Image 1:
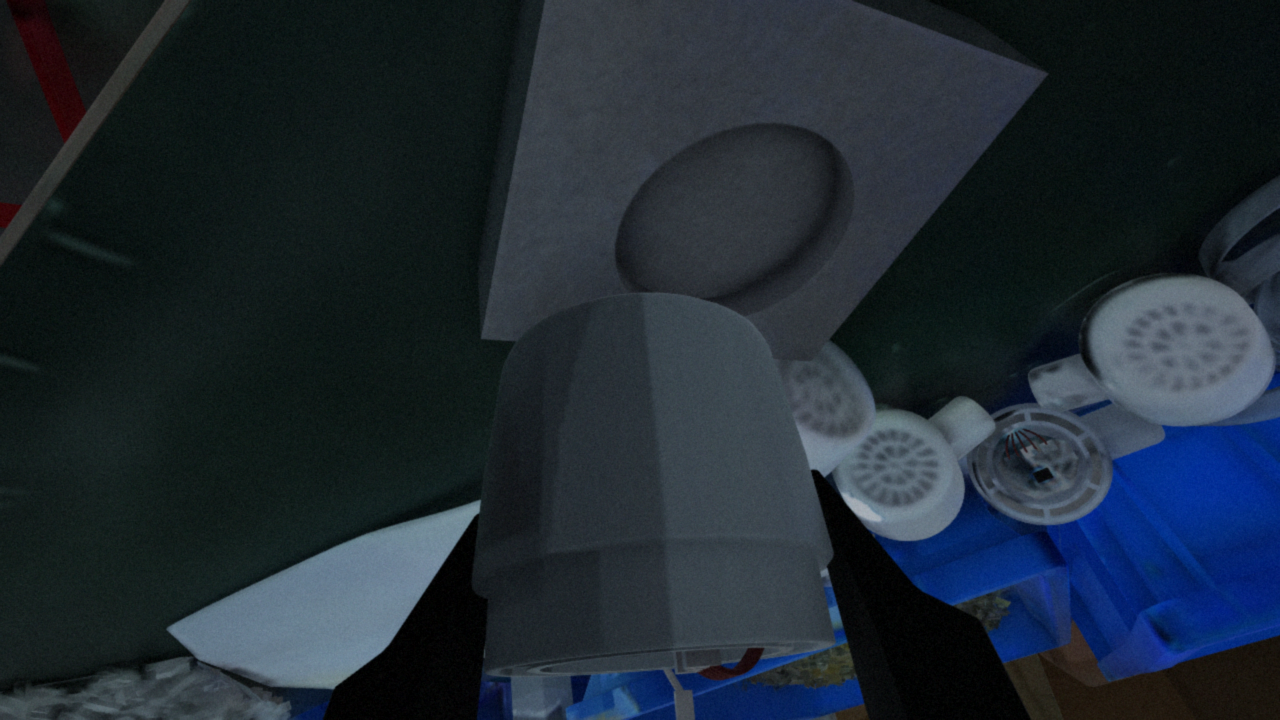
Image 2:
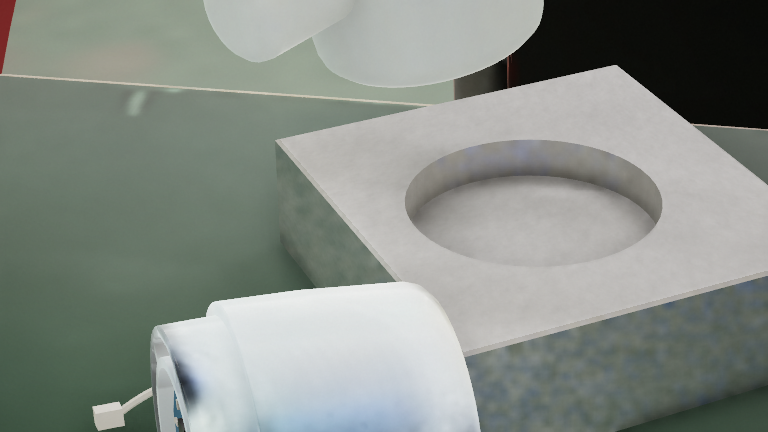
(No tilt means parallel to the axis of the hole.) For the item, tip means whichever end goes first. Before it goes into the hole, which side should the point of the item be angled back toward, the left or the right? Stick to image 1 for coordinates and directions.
It should be angled back toward the left.
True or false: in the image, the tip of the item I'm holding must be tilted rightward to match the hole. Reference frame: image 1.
False
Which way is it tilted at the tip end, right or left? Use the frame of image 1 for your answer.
right
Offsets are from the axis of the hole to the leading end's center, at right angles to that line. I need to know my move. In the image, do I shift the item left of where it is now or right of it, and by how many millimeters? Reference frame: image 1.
Right of it, 30 mm
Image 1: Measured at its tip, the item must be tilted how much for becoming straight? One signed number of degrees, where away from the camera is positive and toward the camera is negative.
+5°
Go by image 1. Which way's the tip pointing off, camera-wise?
Toward the camera.
